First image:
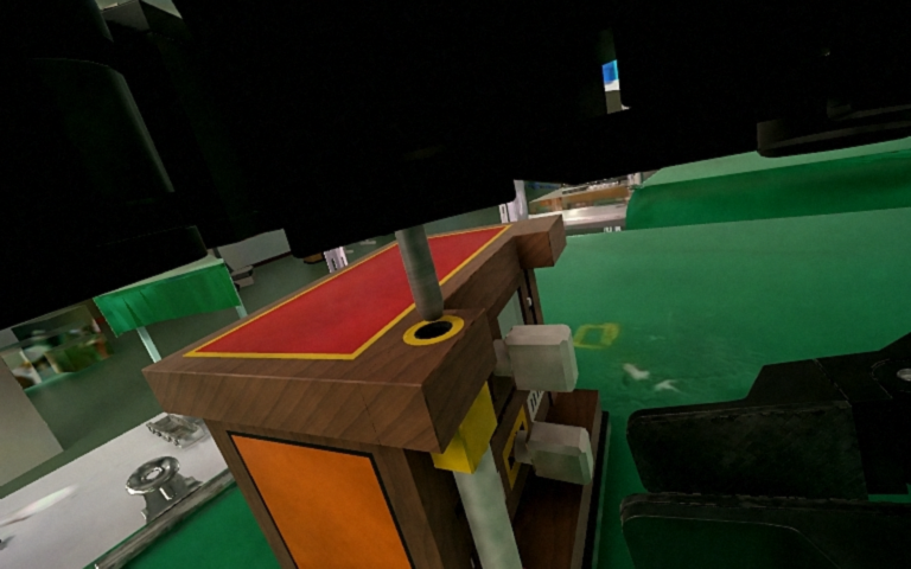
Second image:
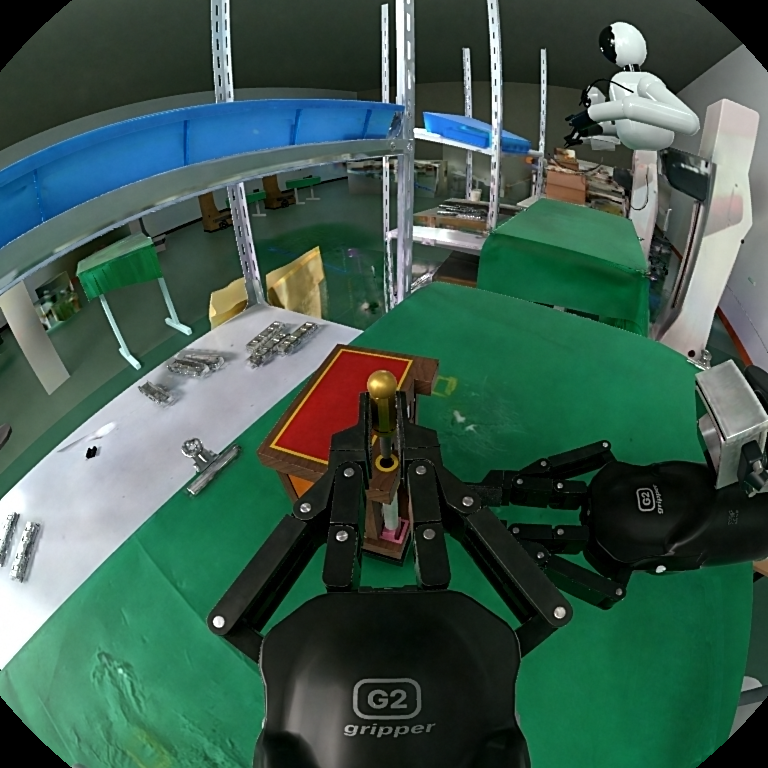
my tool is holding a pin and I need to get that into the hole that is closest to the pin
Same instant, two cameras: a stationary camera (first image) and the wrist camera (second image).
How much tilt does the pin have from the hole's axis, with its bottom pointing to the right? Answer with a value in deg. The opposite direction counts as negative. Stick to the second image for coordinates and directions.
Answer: 0
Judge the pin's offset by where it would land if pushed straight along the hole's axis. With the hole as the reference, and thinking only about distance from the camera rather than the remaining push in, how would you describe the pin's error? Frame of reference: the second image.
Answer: Further from the camera than the target
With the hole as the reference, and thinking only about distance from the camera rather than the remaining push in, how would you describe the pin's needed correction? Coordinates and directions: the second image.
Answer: Closer to the camera
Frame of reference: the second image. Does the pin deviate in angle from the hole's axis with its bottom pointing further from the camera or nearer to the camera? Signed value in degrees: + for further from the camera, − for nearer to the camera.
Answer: -1
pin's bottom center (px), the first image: (433, 318)
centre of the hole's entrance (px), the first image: (433, 329)
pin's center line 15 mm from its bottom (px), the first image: (415, 251)
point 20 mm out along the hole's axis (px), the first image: (406, 236)
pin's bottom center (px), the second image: (386, 456)
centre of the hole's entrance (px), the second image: (386, 462)
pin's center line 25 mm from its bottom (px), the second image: (384, 426)
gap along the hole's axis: 1.1 mm
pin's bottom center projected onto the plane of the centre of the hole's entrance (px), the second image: (386, 457)
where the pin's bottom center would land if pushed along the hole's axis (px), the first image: (435, 323)
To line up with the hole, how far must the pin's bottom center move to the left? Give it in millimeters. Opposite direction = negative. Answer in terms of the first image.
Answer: +0.7
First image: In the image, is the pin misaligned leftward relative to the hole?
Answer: No
